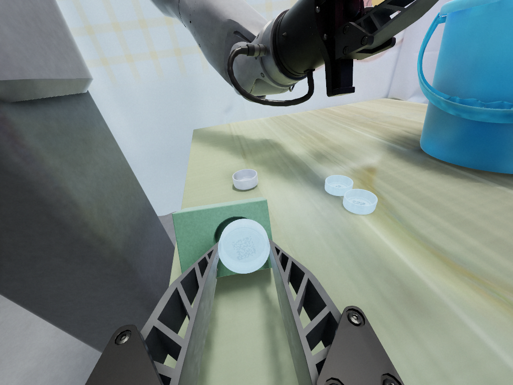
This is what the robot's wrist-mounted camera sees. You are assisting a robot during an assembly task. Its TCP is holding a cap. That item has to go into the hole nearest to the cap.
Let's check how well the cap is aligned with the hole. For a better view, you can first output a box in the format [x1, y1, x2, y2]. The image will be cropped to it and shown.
[180, 180, 290, 290]
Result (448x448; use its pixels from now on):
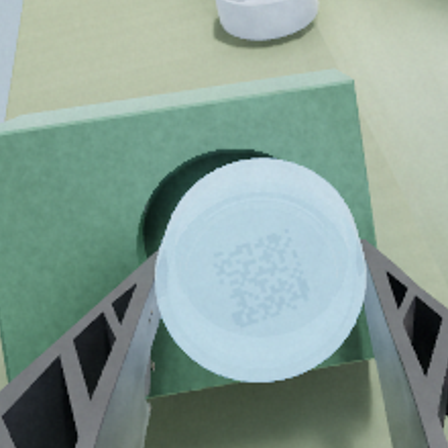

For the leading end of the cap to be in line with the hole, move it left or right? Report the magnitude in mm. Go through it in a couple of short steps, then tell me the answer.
Leading end at [262, 253], hole at [233, 243]
Gap along the axis ≈ 5.3 mm
Pushed straight in, it lands at [261, 243]
Its miss has a component of 28.2 px right
Scale that way ≈ 5.76 px/mm
Offset = 28.2 / 5.76 = 4.9 mm
=> Left, 4.9 mm

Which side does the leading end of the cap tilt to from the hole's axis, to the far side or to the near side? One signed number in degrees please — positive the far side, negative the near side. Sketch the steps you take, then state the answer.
If it were straight, the cap would be seen about 17° from end-on
It's seen about 22° from end-on
Its rear end leans 22 - 17 = 5° to the far side, so its leading end points to the near side
=> -5

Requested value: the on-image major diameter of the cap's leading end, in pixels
196 px

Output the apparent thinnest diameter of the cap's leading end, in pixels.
187 px

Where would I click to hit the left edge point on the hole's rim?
[136, 243]

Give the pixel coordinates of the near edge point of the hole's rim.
[236, 148]

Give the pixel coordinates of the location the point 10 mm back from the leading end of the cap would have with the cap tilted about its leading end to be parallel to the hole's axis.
[262, 273]
